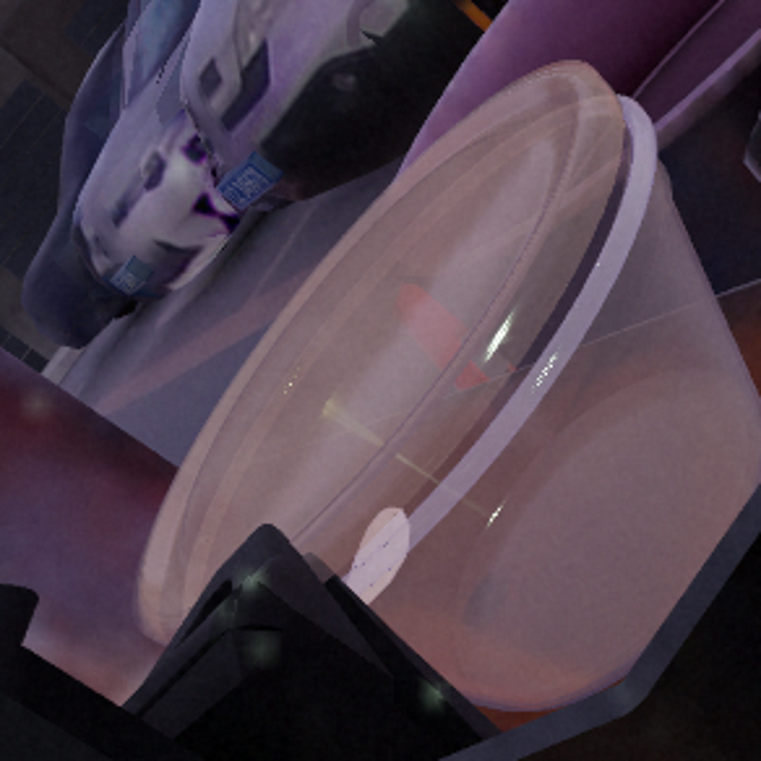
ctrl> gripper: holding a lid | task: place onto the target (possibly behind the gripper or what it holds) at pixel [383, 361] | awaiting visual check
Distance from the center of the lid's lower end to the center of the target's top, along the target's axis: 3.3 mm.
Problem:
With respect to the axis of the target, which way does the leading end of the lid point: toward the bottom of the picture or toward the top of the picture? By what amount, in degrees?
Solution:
0°
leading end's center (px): (363, 360)
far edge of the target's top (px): (326, 318)
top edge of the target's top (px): (599, 90)
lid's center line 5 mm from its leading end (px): (345, 346)
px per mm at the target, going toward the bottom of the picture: 4.8
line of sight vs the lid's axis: 74°
